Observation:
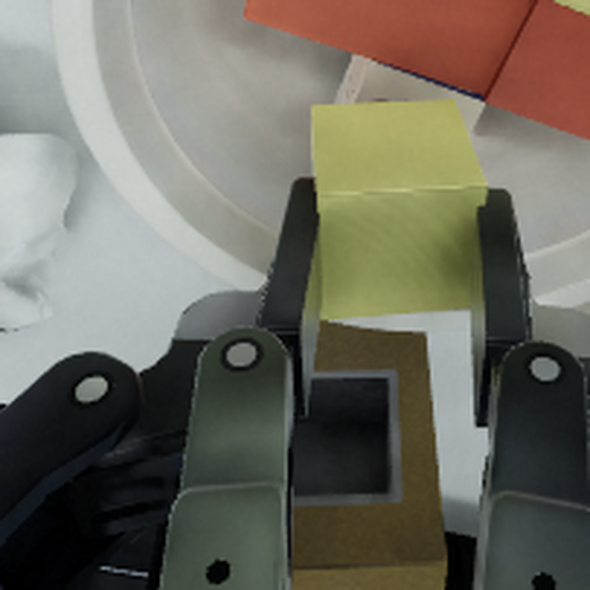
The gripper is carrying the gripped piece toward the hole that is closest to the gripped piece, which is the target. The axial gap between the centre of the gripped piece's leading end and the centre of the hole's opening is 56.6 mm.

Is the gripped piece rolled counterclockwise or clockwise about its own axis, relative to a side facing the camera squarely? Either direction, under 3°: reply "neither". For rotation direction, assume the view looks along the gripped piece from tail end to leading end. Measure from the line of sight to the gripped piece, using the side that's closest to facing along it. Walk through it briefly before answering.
Across its leading end, its midline runs from (316, 267) to (459, 256)
Square to the camera, that would run from (316, 259) to (460, 264)
So it's rolled about 9° counterclockwise
Answer: counterclockwise
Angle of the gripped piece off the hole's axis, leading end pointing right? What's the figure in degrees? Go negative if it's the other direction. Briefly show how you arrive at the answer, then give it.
Leading end at (388, 261)
20 mm back along its center line: (391, 184)
If it were straight, that would be at (392, 185)
The difference has a component of 0.2 px left
At about 5.12 px/mm, that's 0.2 / 5.12 = 0.0 mm
Its tail end leans asin(0.0 / 20) = 0° that way
Answer: 0
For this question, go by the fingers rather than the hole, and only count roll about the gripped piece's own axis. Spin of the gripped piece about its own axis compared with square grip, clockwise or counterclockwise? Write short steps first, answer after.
Across its leading end, its midline runs from (316, 267) to (459, 256)
Square in the fingers, that would run from (316, 258) to (460, 265)
So it's rolled about 10° counterclockwise
Answer: counterclockwise
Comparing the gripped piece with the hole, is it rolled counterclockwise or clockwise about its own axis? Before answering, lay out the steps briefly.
Across its leading end, its midline runs from (316, 267) to (459, 256)
Matched to the hole, that would run from (316, 262) to (460, 261)
So it's rolled about 5° counterclockwise
Answer: counterclockwise
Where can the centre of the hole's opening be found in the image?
(324, 432)
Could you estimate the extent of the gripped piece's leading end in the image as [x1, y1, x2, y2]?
[313, 211, 474, 322]
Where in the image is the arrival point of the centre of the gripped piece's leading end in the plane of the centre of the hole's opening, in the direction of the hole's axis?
(381, 434)
